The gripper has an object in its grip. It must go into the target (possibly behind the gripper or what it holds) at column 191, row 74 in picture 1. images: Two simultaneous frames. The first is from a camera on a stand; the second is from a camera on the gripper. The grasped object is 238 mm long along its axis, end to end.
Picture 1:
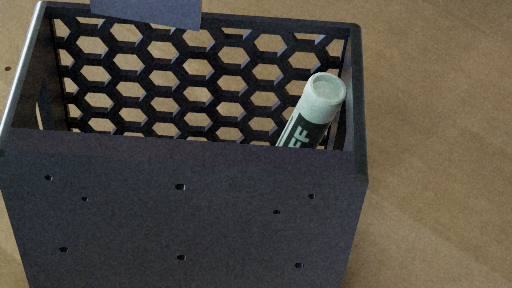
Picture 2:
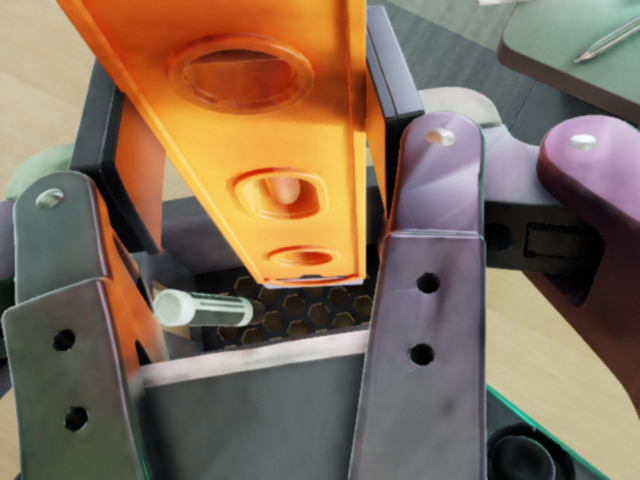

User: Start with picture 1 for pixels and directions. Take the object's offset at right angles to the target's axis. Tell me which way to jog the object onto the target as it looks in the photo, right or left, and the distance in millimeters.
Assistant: Right, 16.2 millimeters
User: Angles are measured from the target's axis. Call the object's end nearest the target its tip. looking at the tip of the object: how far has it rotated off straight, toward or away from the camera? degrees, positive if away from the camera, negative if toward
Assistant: +1.6°
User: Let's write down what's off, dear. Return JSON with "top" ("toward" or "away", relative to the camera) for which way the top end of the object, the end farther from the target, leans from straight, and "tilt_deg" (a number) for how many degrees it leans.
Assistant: {"top": "toward", "tilt_deg": 1.6}
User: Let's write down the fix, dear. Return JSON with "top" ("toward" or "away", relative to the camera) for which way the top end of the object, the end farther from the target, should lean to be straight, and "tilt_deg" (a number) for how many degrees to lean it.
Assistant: {"top": "away", "tilt_deg": 1.6}
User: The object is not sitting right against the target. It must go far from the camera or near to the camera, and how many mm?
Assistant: Near to the camera, by 12.6 mm.
